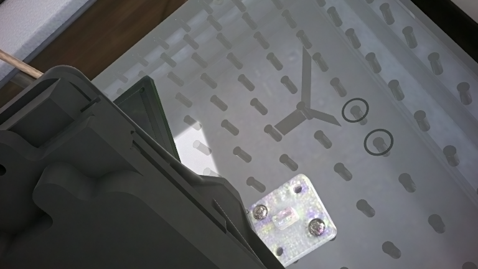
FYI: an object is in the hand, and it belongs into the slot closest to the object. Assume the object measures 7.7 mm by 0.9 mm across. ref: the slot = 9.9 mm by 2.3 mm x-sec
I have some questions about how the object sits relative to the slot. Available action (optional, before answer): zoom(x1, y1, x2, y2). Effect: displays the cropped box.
zoom(230, 169, 330, 269)
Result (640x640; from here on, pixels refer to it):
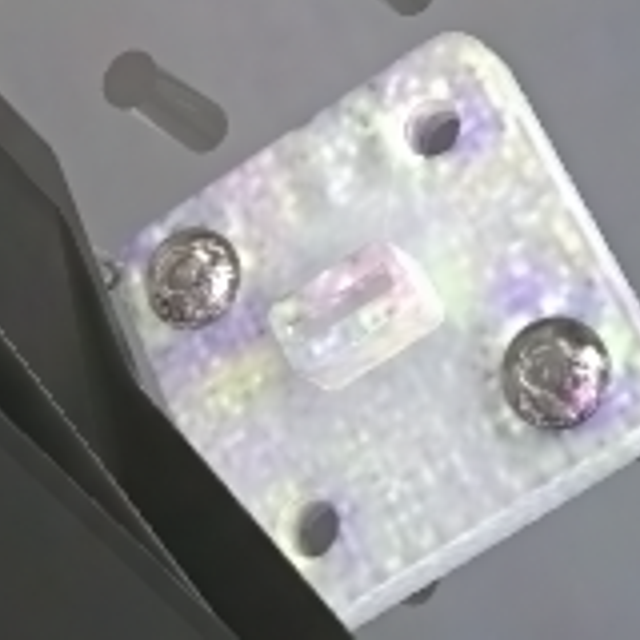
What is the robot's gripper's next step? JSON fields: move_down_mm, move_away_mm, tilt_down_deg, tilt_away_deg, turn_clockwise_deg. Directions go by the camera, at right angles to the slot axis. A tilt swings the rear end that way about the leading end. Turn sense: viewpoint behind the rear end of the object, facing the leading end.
{"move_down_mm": -8.1, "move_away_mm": 0.3, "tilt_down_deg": 1, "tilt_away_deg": -1, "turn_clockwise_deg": -16}
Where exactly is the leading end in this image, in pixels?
(100, 291)
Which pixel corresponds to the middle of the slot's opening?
(339, 305)
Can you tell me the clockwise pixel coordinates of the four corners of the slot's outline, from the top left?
(285, 324), (382, 263), (393, 285), (296, 347)
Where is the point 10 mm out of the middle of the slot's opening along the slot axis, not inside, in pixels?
(284, 273)
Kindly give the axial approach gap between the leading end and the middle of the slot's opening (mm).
32 mm
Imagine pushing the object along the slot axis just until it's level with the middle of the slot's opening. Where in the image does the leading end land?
(295, 393)
